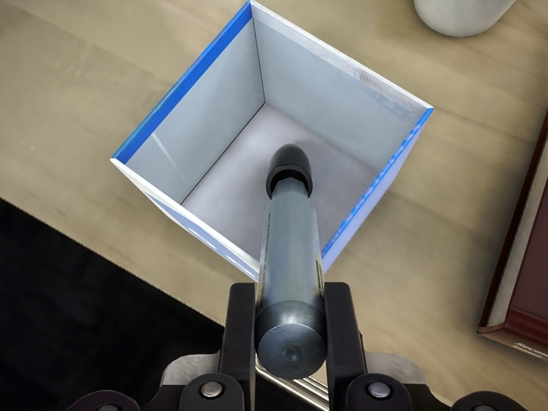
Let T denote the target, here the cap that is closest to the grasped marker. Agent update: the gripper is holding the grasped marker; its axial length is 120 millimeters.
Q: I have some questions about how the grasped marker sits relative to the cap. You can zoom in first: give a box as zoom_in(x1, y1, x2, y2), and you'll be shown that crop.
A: zoom_in(230, 140, 350, 260)
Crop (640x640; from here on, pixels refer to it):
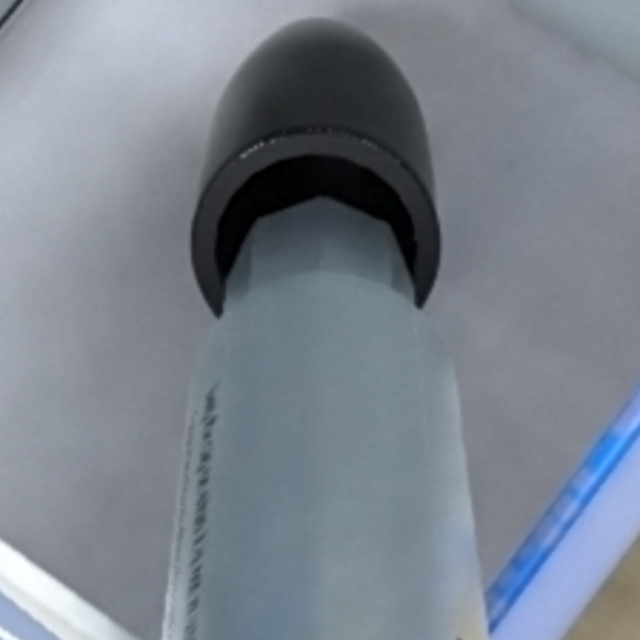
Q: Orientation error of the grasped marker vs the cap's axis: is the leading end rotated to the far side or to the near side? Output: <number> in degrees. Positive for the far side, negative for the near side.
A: 1
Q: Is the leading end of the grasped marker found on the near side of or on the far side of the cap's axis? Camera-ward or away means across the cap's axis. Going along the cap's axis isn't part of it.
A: far side
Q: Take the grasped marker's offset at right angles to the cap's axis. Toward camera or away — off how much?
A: 3 mm away from the camera.
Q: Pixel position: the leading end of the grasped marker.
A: (320, 285)
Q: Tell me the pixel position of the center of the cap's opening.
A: (315, 249)
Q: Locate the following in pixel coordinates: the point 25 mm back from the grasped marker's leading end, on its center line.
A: (319, 394)
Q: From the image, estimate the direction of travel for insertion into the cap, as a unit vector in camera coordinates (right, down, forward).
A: [0.04, -0.38, 0.92]
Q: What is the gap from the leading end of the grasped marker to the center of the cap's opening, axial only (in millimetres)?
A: 2
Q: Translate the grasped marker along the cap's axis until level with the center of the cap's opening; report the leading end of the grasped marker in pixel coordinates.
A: (320, 278)
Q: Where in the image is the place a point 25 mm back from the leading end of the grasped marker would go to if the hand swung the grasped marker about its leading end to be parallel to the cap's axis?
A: (317, 399)
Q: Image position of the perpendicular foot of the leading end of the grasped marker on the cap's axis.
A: (315, 256)
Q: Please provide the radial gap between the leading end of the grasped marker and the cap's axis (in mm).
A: 3
